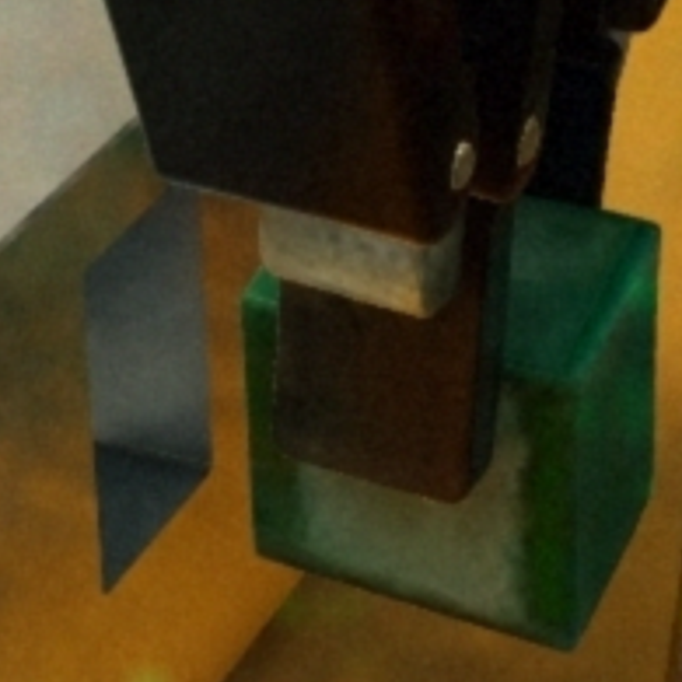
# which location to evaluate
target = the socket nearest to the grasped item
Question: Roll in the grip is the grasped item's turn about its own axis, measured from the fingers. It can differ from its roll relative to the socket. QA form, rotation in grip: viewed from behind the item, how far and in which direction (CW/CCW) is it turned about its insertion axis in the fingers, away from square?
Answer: 12° CCW

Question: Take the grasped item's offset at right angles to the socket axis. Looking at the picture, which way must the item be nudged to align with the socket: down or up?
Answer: Down

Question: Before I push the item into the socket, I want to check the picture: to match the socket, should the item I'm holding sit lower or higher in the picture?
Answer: lower

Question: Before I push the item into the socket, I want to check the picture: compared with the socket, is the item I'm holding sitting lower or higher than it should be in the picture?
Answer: higher

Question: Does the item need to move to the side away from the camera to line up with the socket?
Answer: No

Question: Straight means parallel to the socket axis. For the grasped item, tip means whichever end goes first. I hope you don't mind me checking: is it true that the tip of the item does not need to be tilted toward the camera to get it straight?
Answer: Yes

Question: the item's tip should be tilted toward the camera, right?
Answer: no

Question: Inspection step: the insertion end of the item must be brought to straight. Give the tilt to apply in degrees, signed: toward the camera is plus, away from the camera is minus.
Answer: -3°

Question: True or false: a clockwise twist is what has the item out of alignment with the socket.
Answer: False

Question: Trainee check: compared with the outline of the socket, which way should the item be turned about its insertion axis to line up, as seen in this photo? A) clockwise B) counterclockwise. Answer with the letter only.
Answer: A

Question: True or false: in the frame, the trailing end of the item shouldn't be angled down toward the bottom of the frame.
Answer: True
